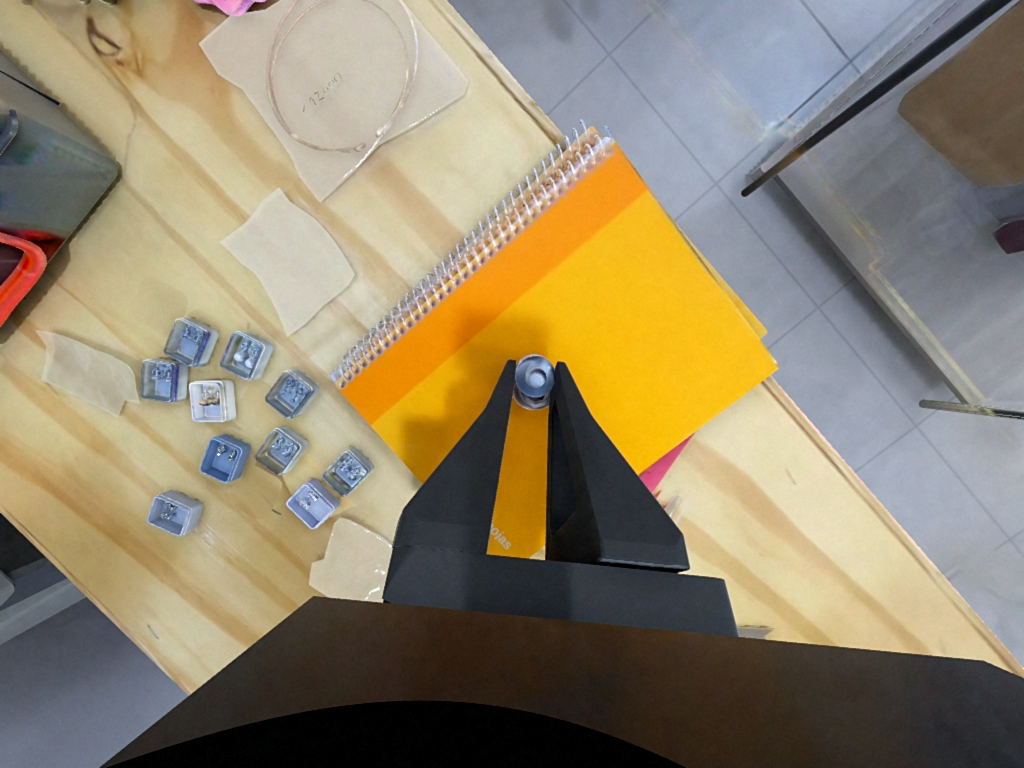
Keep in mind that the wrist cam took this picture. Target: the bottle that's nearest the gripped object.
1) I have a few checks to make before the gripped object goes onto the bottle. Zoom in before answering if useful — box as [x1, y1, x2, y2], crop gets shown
[470, 320, 580, 430]
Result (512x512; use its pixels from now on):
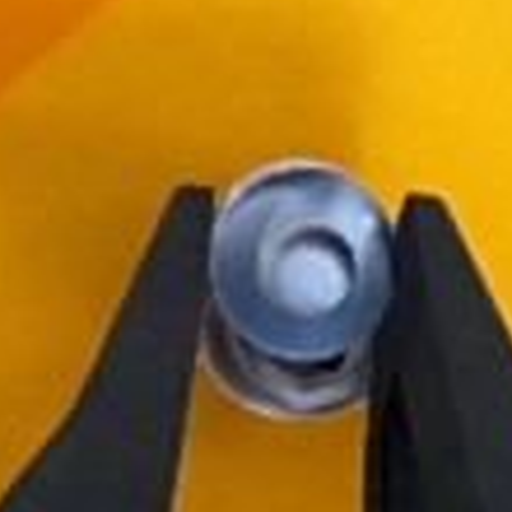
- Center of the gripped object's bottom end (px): [298, 256]
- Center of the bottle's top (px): [309, 339]
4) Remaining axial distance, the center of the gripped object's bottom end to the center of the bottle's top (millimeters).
Unclear from nearly end-on: about 0 to 11 mm. A side view would help.
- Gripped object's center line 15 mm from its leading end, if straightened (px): [303, 269]
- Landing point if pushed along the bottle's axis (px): [297, 255]
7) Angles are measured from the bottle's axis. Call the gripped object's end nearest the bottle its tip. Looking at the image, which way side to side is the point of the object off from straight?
Left
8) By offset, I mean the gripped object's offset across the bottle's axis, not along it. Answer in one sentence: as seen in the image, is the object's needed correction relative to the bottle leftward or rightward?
Its needed correction is rightward.
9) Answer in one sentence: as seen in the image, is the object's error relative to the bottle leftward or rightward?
Its error is leftward.
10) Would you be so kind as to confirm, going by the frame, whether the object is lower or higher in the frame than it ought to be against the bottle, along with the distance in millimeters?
Higher, 7.6 mm
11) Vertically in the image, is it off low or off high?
High
